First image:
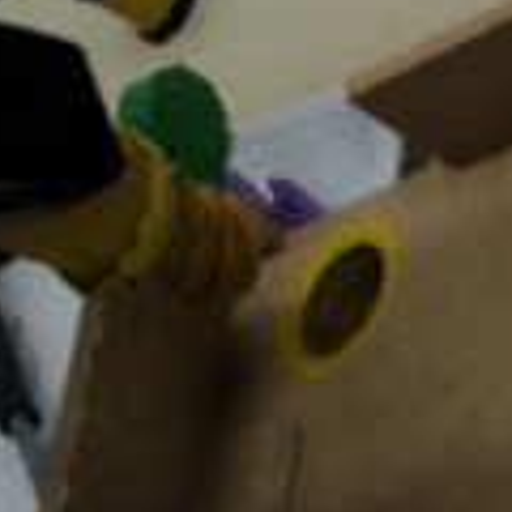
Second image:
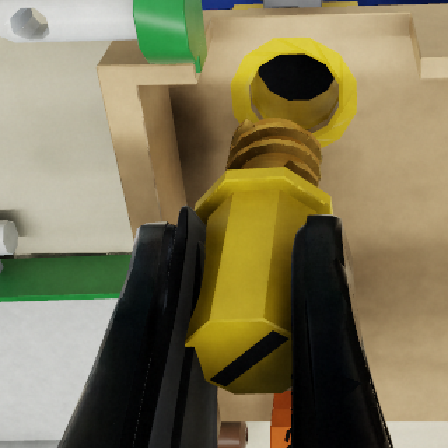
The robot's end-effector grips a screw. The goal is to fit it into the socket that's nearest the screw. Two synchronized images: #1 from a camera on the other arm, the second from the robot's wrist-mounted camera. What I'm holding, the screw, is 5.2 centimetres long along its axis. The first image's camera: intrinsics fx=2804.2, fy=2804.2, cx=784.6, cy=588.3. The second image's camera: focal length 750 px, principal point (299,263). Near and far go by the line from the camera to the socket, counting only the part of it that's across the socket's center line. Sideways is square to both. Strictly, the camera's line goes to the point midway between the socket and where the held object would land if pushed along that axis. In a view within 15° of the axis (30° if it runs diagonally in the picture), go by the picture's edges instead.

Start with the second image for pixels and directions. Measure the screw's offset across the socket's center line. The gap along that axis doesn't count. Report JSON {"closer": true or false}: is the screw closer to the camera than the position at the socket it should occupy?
{"closer": false}
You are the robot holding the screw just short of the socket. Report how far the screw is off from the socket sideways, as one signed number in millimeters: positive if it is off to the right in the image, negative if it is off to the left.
-2 mm
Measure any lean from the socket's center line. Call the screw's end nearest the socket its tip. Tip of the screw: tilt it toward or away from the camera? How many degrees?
Away, 9°
